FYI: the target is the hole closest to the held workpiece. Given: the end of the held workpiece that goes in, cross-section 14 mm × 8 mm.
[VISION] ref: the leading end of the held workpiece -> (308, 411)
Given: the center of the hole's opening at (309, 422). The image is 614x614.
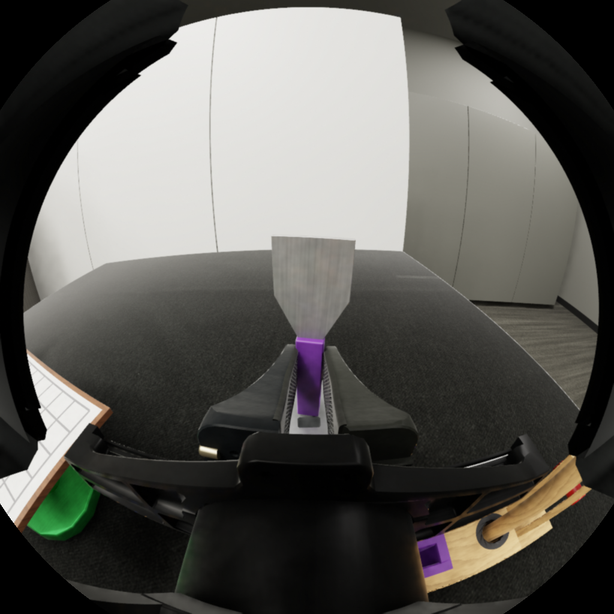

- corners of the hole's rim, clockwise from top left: (297, 417), (320, 416), (320, 427), (297, 427)
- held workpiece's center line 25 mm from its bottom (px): (309, 386)
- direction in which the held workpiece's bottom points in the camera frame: [-0.01, 0.86, 0.51]
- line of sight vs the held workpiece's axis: 35°
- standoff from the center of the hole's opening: 2 mm
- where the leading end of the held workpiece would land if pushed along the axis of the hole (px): (308, 413)

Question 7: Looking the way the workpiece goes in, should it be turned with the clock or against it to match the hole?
Against it

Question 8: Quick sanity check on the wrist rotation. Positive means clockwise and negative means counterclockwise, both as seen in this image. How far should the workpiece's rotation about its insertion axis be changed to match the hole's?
-10°

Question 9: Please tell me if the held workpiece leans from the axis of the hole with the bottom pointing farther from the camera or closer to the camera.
farther

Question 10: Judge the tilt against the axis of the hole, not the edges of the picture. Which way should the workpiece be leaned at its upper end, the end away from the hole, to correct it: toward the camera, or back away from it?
Back away from it

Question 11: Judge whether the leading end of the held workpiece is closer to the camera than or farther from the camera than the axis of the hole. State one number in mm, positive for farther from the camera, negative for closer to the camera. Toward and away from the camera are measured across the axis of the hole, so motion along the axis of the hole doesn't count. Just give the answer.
8

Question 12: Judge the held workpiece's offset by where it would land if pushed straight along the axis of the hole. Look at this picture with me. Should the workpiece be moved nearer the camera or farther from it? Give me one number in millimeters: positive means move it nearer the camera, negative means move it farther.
+8 mm
